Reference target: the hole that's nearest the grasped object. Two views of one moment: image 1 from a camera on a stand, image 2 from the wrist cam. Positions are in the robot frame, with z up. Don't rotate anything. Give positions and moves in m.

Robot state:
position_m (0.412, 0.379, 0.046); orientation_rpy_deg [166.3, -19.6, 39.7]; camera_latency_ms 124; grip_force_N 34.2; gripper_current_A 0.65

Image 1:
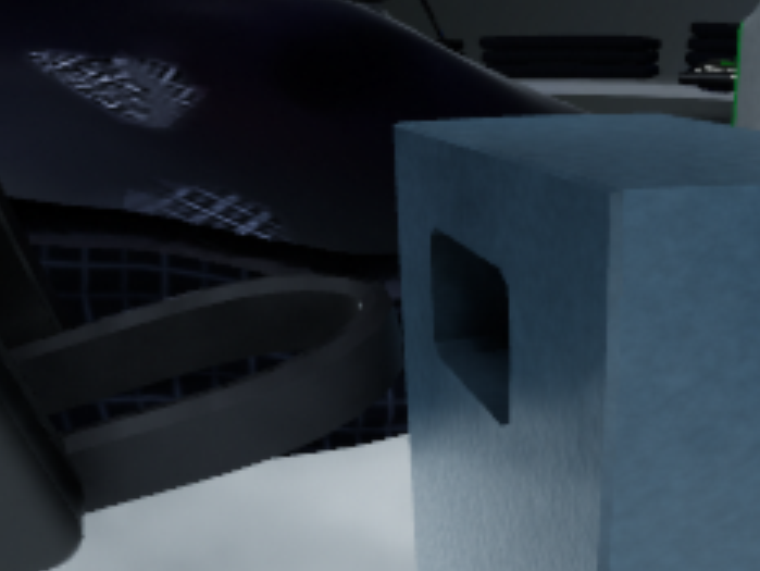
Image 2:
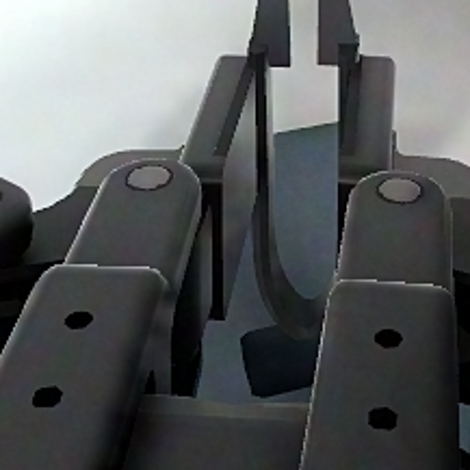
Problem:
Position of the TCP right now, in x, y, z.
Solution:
(0.412, 0.379, 0.046)
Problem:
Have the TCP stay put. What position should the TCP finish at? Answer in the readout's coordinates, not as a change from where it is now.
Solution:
(0.412, 0.379, 0.046)
